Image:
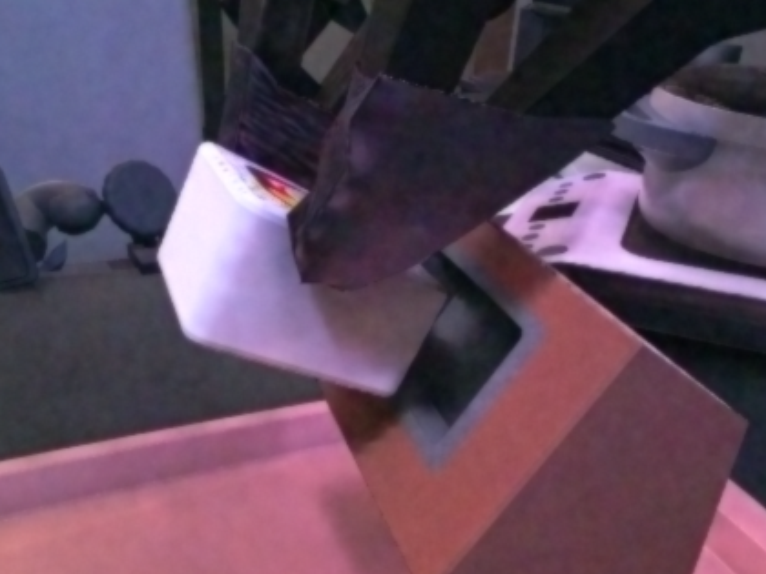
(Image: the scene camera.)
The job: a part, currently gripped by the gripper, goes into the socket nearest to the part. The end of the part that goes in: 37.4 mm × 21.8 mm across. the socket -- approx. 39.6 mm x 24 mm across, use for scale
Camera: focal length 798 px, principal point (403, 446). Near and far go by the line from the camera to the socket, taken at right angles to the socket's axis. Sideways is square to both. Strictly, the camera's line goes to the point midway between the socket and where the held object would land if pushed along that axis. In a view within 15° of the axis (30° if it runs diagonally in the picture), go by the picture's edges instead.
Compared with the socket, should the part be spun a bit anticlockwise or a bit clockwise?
clockwise
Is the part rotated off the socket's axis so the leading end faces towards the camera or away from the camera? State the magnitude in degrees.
1° towards
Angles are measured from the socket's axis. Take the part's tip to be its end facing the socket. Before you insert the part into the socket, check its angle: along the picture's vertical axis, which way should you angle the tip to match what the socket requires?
Down
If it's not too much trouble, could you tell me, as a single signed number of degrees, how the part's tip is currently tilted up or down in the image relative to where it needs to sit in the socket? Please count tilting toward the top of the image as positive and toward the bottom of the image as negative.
+8°
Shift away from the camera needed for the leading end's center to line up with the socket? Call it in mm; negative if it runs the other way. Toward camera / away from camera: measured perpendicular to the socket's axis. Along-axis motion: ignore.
-9.6
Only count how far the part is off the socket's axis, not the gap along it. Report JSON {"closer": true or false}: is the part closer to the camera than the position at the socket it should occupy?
{"closer": false}
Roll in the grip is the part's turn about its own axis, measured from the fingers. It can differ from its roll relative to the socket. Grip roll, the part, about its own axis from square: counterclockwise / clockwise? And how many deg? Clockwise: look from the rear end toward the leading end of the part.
7° clockwise
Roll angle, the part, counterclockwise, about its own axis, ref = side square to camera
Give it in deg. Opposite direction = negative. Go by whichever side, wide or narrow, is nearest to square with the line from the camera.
-13
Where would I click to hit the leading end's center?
(388, 307)
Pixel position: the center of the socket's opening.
(435, 338)
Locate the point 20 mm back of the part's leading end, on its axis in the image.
(292, 269)
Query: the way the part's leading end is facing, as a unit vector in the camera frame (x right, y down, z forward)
[0.82, 0.24, 0.53]
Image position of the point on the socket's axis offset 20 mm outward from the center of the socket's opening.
(347, 285)
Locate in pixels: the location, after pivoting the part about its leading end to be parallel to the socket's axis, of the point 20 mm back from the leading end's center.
(300, 254)
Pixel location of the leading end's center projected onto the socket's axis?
(410, 323)
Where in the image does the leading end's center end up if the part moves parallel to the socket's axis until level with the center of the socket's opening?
(412, 322)
